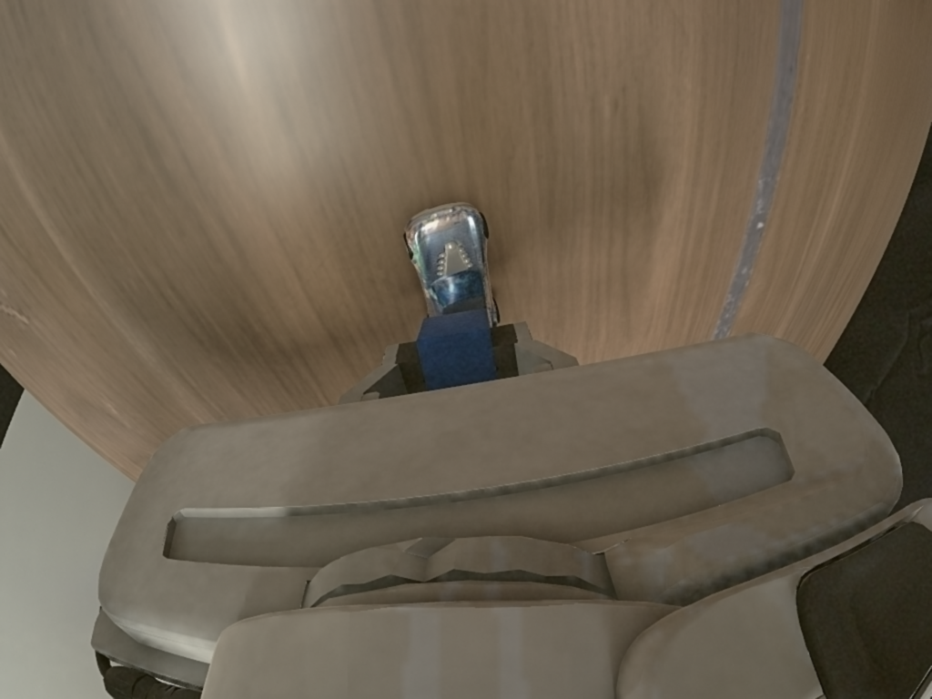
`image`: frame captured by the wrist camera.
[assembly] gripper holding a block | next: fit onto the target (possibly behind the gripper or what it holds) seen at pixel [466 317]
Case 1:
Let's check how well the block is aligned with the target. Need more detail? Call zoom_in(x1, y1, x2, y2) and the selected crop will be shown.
zoom_in(390, 290, 540, 440)
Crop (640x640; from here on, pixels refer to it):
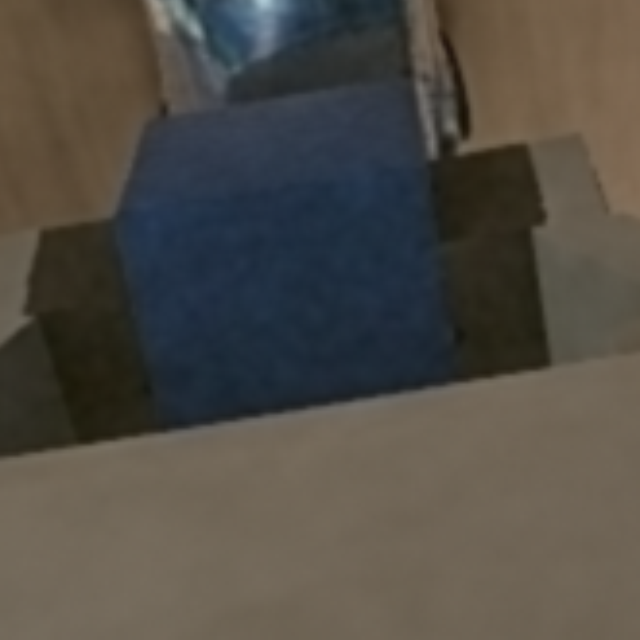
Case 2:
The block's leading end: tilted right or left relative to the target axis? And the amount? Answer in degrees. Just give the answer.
Right, 7°
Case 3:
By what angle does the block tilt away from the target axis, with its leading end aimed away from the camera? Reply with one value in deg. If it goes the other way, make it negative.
+27
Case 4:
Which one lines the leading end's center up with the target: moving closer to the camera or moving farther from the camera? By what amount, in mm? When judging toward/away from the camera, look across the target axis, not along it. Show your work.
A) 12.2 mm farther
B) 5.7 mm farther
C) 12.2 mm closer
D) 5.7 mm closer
Leading end at (300, 223), target at (329, 116)
Gap along the axis ≈ 17.9 mm
Pushed straight on, it lands at (255, 101)
Its miss has a component of 41.2 px closer to the camera
Scale that way ≈ 7.29 px/mm
Offset = 41.2 / 7.29 = 5.7 mm
Answer: B
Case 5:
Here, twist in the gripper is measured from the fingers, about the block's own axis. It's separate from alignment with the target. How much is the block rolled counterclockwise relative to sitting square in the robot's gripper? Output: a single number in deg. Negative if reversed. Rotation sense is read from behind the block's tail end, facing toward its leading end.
-1
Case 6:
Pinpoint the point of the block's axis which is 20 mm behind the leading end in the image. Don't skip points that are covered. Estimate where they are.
(296, 310)
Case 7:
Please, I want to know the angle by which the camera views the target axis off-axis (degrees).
44°
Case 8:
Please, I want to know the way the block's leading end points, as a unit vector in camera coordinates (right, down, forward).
[0.01, -0.37, 0.93]
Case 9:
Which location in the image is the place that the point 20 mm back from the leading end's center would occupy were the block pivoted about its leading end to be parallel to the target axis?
(359, 383)
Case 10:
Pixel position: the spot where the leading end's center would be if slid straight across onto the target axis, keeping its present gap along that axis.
(378, 237)
